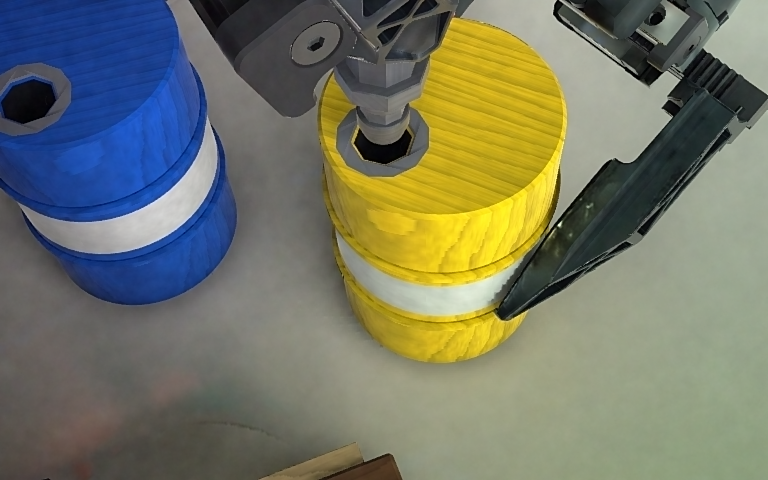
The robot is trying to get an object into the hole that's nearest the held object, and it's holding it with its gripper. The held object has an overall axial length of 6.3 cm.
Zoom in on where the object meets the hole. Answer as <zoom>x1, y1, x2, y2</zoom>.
<zoom>280, 20, 470, 210</zoom>
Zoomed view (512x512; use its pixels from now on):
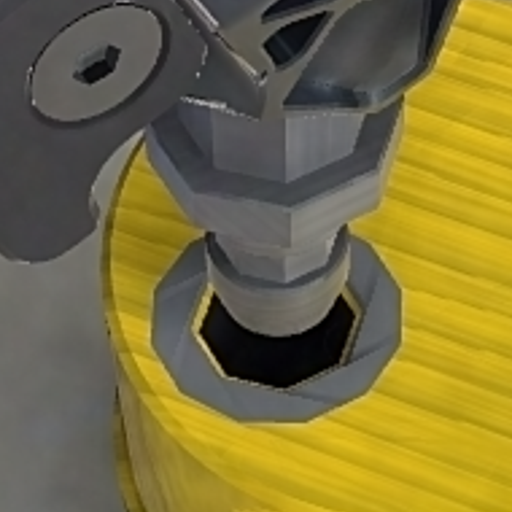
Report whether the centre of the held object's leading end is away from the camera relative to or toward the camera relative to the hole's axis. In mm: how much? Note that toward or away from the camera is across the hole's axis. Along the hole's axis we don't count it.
toward, 1.8 mm
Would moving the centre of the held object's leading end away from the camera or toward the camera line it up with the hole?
away
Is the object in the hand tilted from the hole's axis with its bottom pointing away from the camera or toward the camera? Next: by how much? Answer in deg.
toward, 1°
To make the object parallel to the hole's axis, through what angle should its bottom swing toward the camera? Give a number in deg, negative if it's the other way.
-1
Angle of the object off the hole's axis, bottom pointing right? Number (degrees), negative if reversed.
-2
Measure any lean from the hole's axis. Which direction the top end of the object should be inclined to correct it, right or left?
It should be inclined to the left.
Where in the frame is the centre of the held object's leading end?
(278, 292)
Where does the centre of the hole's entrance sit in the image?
(276, 317)
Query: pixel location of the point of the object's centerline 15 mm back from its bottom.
(276, 180)
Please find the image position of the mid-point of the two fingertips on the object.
(321, 25)
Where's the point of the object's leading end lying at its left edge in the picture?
(218, 296)
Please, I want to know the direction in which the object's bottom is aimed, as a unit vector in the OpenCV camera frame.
[0.01, 0.51, 0.86]
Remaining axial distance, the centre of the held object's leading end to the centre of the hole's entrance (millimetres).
6.3 mm
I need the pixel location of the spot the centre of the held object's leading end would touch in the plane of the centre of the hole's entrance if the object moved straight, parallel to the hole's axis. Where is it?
(281, 334)
